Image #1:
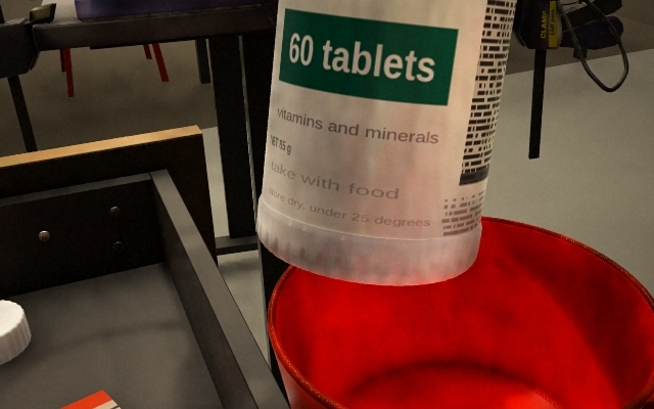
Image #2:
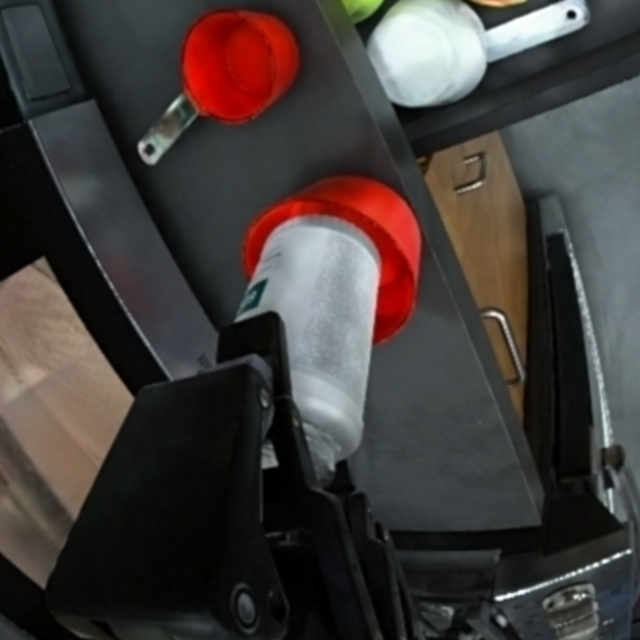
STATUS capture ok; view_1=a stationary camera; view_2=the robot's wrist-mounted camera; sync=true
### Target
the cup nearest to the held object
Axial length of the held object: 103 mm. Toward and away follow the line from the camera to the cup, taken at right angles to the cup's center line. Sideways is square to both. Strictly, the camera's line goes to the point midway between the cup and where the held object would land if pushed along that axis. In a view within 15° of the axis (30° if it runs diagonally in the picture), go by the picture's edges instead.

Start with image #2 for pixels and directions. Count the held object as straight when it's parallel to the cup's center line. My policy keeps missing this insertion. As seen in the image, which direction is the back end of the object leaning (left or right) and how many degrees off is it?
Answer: Right, 14 degrees
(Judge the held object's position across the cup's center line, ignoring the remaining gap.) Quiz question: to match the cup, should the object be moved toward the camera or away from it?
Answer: Away from it
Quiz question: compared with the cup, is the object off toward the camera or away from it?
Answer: Toward it
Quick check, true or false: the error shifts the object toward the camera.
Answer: True
